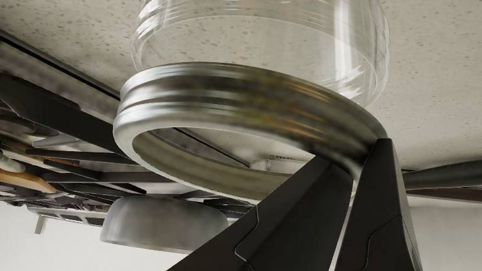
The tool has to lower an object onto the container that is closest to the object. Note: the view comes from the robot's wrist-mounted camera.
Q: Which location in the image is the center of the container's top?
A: (255, 84)

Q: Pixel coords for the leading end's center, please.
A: (251, 131)

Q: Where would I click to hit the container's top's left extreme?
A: (133, 69)

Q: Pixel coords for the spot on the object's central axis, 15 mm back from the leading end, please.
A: (242, 173)

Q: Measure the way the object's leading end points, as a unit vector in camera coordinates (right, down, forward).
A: [0.21, -0.92, 0.35]

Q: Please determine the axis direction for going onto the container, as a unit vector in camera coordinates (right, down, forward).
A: [0.13, -0.94, 0.30]

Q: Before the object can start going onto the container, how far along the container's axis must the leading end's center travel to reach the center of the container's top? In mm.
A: 13.8 mm

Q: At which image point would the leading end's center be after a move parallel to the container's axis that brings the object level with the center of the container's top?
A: (256, 94)

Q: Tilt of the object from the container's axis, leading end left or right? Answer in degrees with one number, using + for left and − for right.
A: -4

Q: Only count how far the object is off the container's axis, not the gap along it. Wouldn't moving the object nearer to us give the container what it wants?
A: Yes

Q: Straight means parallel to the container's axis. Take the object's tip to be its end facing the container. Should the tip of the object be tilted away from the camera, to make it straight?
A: No

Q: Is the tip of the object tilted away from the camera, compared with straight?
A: Yes
